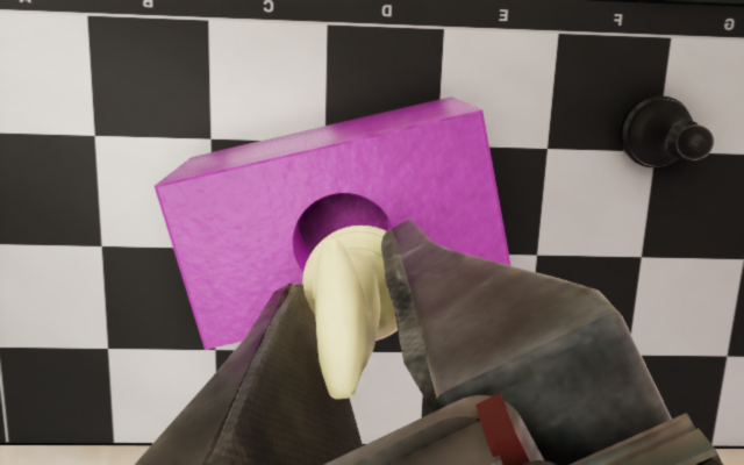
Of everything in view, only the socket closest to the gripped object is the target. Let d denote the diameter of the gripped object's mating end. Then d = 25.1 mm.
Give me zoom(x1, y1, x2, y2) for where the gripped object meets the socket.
zoom(220, 120, 560, 460)
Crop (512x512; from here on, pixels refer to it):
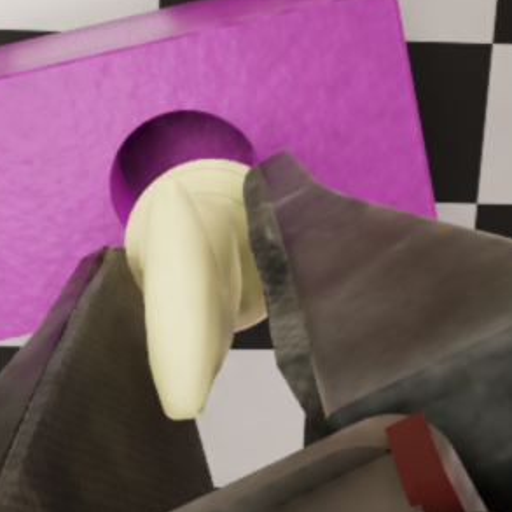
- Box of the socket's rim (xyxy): [109, 109, 263, 258]
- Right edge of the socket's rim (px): x=263, y=179
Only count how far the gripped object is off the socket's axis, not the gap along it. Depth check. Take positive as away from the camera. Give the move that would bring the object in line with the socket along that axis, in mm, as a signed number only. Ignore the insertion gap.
-0.9
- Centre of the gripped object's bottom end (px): x=214, y=244
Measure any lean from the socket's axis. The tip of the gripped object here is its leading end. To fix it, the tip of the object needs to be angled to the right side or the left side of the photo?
It needs to be angled to the left side.
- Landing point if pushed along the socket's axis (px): x=207, y=188
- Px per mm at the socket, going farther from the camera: 5.6
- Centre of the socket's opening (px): x=186, y=185
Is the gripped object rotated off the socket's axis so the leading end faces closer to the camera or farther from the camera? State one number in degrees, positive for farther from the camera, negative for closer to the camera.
9
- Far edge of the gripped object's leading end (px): x=218, y=329
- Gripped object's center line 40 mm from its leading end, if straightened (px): x=227, y=362
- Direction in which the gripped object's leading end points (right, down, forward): [0.10, -0.12, 0.99]
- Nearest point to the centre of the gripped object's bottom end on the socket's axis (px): x=189, y=240
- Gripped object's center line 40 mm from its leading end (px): x=173, y=312
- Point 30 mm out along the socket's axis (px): x=189, y=241
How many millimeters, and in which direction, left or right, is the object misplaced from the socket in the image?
3.6 mm, right
